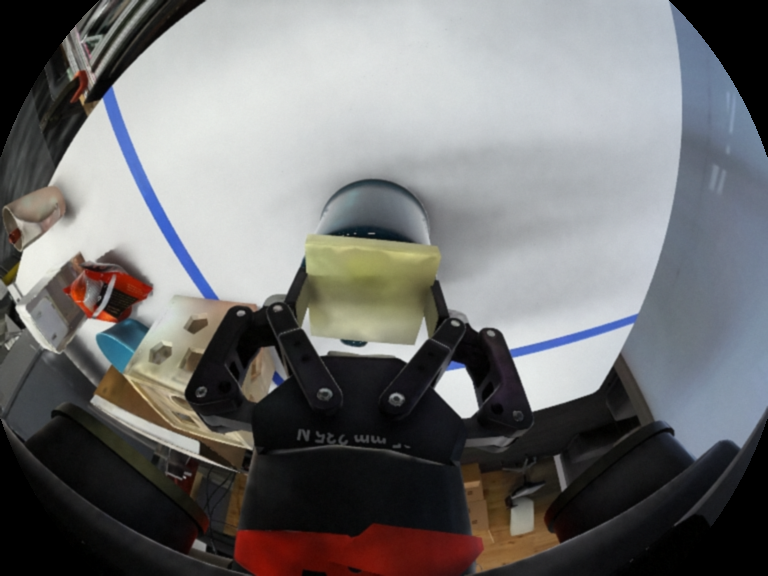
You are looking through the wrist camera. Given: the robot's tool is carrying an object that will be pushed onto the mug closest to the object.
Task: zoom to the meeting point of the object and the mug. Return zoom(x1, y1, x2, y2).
zoom(270, 160, 510, 400)
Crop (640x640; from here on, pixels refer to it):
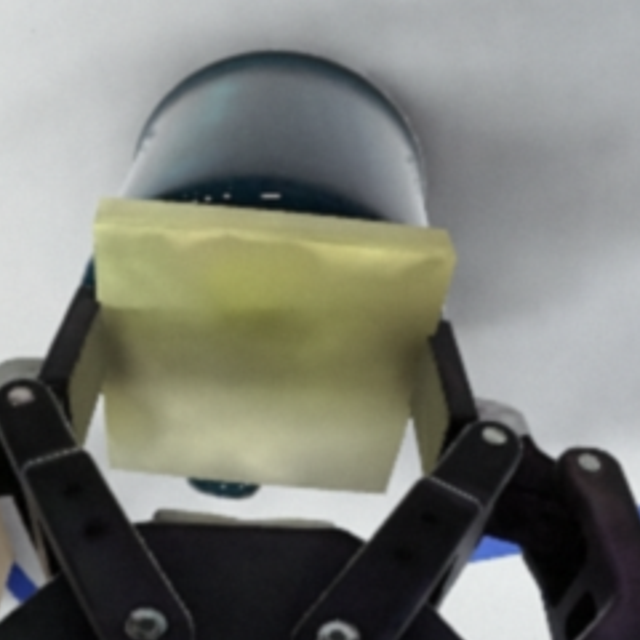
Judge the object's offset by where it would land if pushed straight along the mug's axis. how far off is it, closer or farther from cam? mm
closer, 4 mm
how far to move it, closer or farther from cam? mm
farther, 4 mm
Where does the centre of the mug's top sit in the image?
(256, 355)
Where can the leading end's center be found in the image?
(257, 348)
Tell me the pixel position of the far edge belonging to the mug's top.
(242, 475)
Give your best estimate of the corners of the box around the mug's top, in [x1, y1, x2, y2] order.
[77, 190, 438, 476]
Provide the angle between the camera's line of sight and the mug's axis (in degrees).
40
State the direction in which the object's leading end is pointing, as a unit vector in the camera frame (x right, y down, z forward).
[0.02, -0.62, 0.78]
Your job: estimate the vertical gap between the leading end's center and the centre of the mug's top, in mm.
3
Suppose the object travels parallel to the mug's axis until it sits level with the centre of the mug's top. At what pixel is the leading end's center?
(258, 342)
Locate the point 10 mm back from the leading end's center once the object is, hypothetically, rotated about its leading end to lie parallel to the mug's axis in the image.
(254, 375)
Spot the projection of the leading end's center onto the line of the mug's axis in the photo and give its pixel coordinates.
(255, 362)
